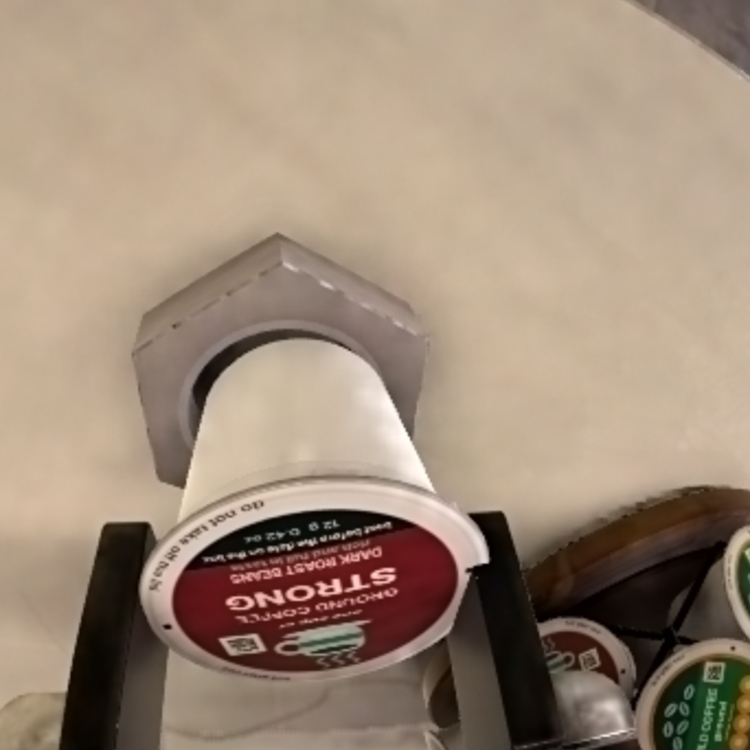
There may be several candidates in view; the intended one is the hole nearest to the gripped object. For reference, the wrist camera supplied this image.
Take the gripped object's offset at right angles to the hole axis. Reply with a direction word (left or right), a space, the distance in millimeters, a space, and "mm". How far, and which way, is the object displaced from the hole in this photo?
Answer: right 2.5 mm
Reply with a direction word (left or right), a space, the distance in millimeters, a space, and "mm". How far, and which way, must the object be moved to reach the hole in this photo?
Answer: left 2.5 mm
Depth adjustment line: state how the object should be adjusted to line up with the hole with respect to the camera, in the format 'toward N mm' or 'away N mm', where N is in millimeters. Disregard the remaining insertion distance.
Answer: away 2.0 mm
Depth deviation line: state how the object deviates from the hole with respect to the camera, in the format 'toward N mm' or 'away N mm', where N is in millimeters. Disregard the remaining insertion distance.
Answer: toward 2.0 mm
